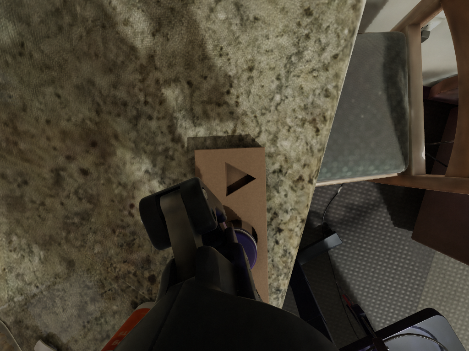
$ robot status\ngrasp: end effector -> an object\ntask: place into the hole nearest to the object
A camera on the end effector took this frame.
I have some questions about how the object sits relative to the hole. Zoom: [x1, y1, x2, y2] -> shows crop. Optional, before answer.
[200, 190, 300, 290]
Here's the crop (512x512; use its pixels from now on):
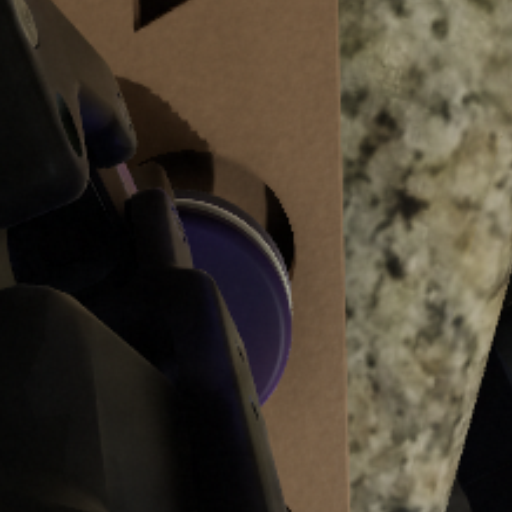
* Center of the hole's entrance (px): (191, 251)
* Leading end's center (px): (181, 295)
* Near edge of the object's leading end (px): (207, 191)
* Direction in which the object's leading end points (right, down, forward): [0.10, -0.03, 0.99]
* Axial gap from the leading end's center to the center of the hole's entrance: 14.2 mm
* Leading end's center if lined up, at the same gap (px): (184, 280)
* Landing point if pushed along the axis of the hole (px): (188, 265)
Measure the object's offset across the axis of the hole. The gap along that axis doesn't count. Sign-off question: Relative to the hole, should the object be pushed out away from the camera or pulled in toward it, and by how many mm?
In toward the camera, 2.9 mm
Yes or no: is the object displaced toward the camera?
No
